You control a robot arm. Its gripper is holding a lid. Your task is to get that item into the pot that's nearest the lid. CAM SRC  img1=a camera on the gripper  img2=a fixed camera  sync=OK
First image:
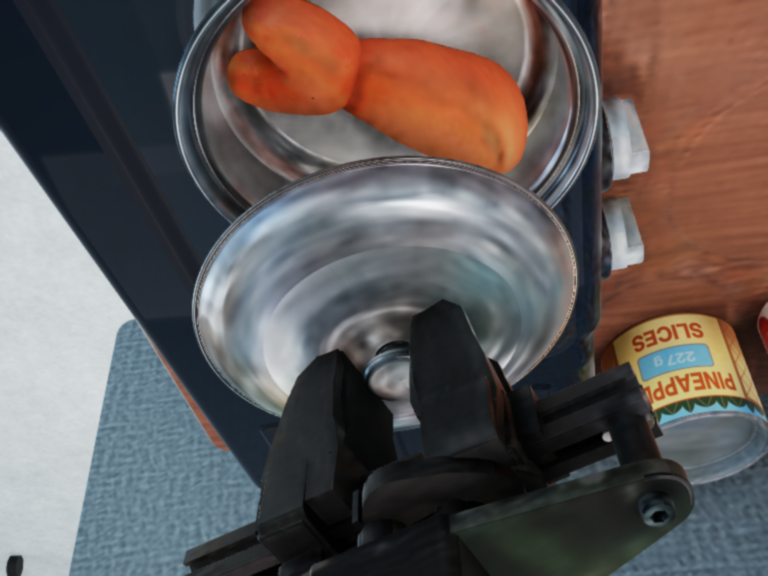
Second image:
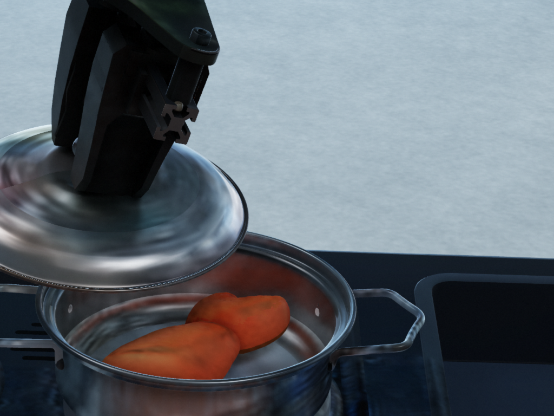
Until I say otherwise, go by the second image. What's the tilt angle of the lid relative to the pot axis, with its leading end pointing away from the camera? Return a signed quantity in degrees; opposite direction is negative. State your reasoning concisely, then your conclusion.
If it were straight, the lid would be seen about 64° from end-on
It's seen about 58° from end-on
Its back end leans 64 - 58 = 6° closer to the camera, so its leading end points farther from the camera
So: 6

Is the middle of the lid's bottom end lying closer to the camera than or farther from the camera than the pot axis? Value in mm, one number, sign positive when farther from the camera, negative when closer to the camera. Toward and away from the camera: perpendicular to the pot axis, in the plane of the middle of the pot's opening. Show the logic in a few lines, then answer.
The second image: leading end at (96, 208), pot at (197, 298)
The first image: leading end at (388, 308), pot at (387, 136)
Let g be the gap along the axis, d the offset away from the second image's camera, and s the offset to the right in the second image
s ≈ -31.4 mm
In the second image it looks 27.2 mm out along the axis: 0.87 g + 0.49 d + 0.02 s = 27.2
In the first image it looks -2.7 mm across the axis (right is positive): -0.98 d - 0.22 s = -2.7
Solving: g = 26.5 mm, d = 9.8 mm
So: 9.8

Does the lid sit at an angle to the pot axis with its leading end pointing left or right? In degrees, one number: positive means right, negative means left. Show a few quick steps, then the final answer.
Leading end at (96, 208)
10 mm back along its center line: (98, 181)
If it were straight, that would be at (96, 179)
The difference has a component of 2.3 px right
At about 3.26 px/mm, that's 2.3 / 3.26 = 0.7 mm
Its back end leans asin(0.7 / 10) = 4° that way, so its leading end points left
So: -4
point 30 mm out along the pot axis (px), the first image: (393, 226)
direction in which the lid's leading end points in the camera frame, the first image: [-0.12, -0.70, 0.70]
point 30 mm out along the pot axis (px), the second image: (199, 212)
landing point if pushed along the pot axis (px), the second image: (97, 282)
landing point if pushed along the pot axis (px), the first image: (383, 231)

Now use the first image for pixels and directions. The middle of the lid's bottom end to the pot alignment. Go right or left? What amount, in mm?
right, 2.4 mm

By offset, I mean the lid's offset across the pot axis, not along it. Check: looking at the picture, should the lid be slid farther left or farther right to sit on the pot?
Farther right

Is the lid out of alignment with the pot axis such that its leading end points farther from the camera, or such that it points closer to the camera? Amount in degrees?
farther, 5°

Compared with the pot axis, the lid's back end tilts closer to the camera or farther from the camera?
closer
